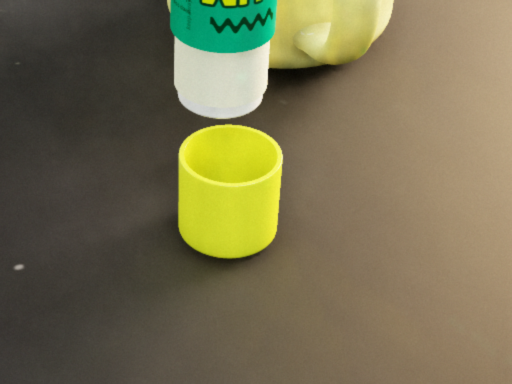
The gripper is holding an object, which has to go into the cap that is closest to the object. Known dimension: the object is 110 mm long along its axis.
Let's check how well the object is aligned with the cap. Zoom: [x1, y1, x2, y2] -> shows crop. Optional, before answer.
[70, 0, 330, 260]
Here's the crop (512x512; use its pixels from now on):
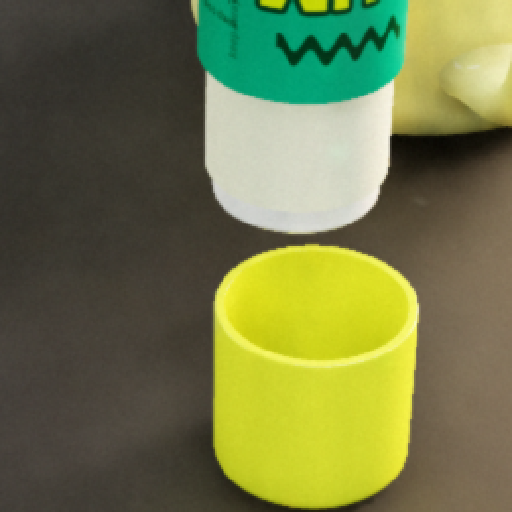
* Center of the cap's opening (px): (316, 304)
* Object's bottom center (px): (295, 189)
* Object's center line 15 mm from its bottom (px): (299, 102)
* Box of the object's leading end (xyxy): [212, 144, 378, 236]
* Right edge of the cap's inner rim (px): (409, 307)
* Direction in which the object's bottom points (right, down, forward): [-0.05, 0.80, 0.60]
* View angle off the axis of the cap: 53.6 degrees
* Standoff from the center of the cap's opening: 1.53 cm
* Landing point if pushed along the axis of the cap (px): (292, 273)
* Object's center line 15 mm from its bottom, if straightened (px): (298, 103)
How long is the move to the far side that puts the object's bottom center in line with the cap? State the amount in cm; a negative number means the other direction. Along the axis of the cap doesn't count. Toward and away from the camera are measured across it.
-0.76
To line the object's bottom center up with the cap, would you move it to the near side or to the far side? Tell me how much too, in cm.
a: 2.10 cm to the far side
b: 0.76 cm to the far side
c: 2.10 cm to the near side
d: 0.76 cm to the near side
d
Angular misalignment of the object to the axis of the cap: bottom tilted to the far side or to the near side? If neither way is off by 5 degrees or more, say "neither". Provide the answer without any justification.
neither
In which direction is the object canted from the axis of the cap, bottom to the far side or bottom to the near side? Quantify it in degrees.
Near side, 0.8 degrees
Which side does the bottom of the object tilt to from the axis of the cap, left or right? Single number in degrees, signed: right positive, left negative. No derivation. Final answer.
-0.1
